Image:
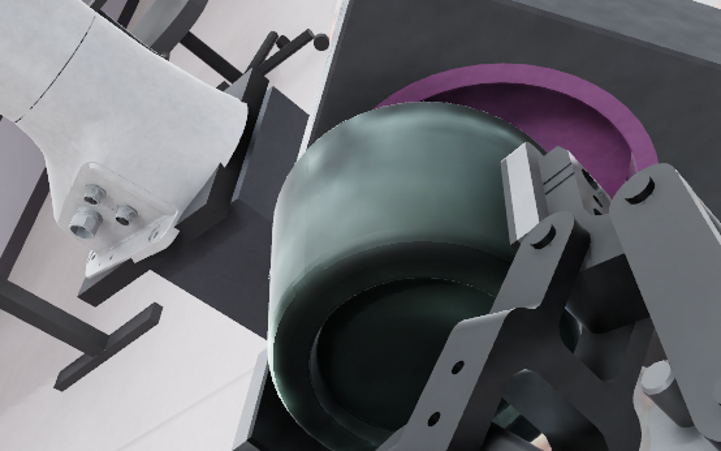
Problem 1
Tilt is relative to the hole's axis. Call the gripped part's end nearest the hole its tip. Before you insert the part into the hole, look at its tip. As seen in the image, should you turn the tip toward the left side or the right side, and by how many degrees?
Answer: The right side, 1.5 degrees
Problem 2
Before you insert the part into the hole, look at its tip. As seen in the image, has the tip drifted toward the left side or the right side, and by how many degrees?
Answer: The left side, 1.5 degrees
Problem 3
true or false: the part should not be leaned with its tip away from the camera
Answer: true
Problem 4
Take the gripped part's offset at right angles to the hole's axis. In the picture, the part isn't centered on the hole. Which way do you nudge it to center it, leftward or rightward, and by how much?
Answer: Rightward, 18.6 mm
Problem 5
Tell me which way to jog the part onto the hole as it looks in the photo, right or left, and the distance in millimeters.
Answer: Right, 18.6 millimeters
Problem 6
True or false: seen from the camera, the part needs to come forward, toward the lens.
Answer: False
